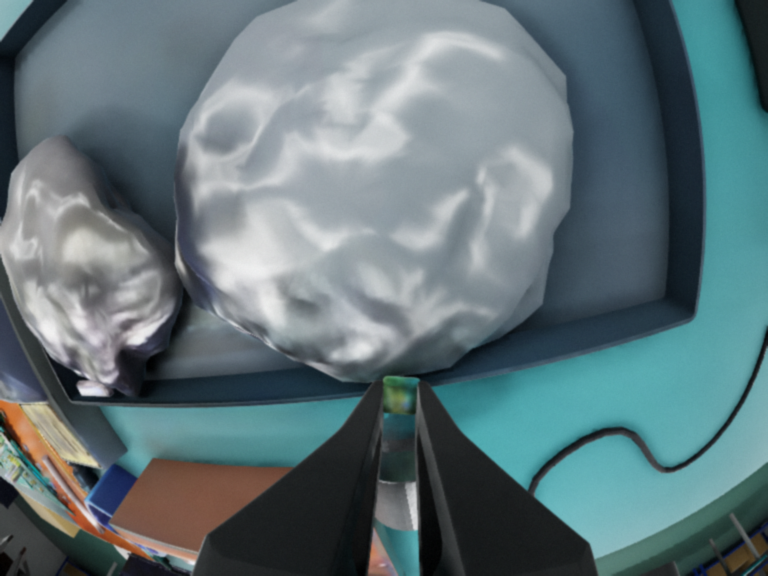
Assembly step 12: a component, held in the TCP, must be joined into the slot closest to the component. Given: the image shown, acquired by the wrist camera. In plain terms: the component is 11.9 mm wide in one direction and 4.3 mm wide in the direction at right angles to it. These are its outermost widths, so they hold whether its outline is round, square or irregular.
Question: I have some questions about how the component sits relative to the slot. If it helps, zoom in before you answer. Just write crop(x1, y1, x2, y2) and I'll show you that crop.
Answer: crop(350, 340, 490, 480)
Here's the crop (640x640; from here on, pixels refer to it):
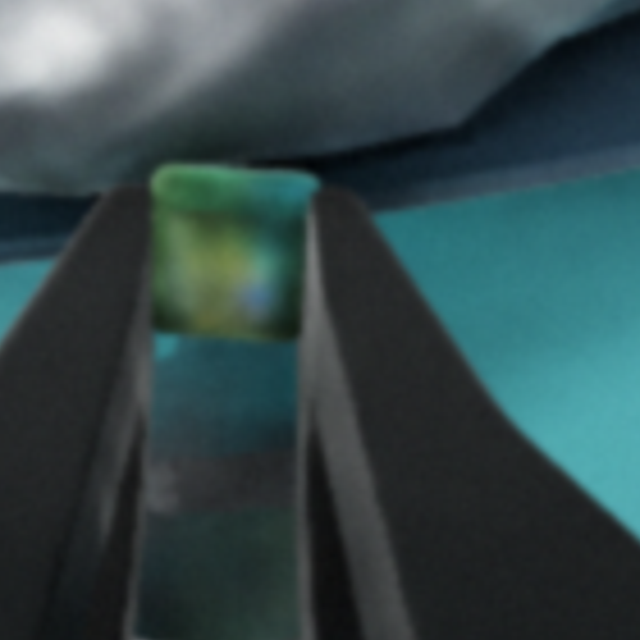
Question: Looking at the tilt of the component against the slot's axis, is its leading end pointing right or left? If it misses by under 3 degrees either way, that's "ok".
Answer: left
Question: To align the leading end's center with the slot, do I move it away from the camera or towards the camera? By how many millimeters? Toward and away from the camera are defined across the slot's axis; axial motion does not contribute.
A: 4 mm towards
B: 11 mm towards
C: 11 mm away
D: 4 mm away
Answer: A
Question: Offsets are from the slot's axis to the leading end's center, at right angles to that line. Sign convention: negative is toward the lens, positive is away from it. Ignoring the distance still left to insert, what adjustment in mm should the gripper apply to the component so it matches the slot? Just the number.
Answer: -4
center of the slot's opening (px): (234, 481)
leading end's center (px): (225, 328)
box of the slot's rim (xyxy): [143, 448, 325, 515]
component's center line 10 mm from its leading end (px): (234, 220)
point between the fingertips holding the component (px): (229, 249)
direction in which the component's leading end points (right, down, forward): [-0.04, 0.94, 0.34]
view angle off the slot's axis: 44.1 degrees
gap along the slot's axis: 13 mm
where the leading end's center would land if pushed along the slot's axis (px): (245, 446)
